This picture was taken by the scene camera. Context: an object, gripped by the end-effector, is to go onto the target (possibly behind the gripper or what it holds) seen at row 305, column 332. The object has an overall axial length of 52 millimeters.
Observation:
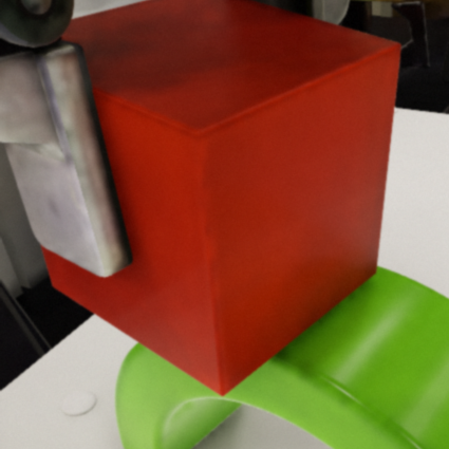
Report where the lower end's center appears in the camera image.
(220, 280)

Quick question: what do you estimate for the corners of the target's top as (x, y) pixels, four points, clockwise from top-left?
(228, 335), (339, 250), (426, 279), (323, 378)

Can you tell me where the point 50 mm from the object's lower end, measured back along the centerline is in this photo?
(204, 50)

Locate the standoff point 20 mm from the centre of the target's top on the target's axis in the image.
(328, 225)

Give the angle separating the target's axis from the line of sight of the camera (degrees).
54°

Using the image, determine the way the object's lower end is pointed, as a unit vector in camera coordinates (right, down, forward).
[-0.06, 0.76, 0.65]

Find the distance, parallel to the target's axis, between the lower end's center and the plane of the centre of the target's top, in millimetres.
4.4 mm

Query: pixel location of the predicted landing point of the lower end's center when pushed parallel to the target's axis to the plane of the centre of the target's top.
(223, 296)

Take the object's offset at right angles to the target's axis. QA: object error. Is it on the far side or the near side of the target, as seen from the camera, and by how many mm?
Far side, 8.3 mm

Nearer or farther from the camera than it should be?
farther

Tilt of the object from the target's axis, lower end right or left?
left

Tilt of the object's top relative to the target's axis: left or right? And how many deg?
right, 5°

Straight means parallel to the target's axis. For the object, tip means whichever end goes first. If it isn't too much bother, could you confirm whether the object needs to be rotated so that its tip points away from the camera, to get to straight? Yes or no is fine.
No

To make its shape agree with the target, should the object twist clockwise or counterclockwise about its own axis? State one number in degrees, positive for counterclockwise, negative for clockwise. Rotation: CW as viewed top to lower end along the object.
1
